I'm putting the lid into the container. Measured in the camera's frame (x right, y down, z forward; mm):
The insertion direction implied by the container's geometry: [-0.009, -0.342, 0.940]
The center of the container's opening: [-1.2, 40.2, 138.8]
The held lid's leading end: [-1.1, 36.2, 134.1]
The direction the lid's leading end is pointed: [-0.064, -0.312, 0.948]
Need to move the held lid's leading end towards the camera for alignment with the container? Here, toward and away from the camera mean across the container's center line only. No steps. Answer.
No
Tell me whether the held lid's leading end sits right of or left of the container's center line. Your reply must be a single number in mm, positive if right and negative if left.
0.0
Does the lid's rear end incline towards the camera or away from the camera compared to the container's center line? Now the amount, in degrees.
Towards, 1.8°
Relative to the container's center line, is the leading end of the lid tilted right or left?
Left
